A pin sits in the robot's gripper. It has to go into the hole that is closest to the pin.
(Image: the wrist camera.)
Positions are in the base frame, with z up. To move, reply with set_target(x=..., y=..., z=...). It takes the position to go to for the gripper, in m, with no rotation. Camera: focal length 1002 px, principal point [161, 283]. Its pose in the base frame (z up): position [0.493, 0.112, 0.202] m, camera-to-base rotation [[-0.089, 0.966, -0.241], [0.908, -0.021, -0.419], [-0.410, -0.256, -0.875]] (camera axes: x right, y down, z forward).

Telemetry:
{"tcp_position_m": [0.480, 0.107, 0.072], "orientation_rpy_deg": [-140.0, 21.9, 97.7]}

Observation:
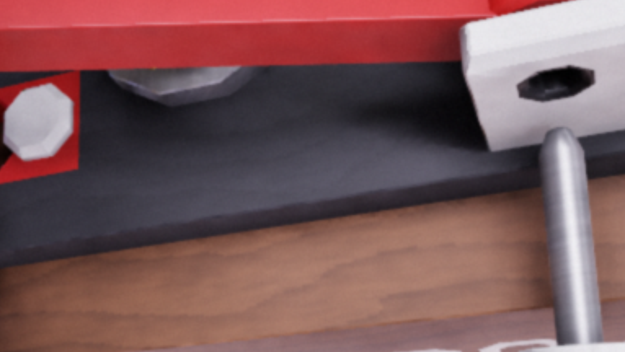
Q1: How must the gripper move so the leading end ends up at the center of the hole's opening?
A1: set_target(x=0.479, y=0.107, z=0.082)
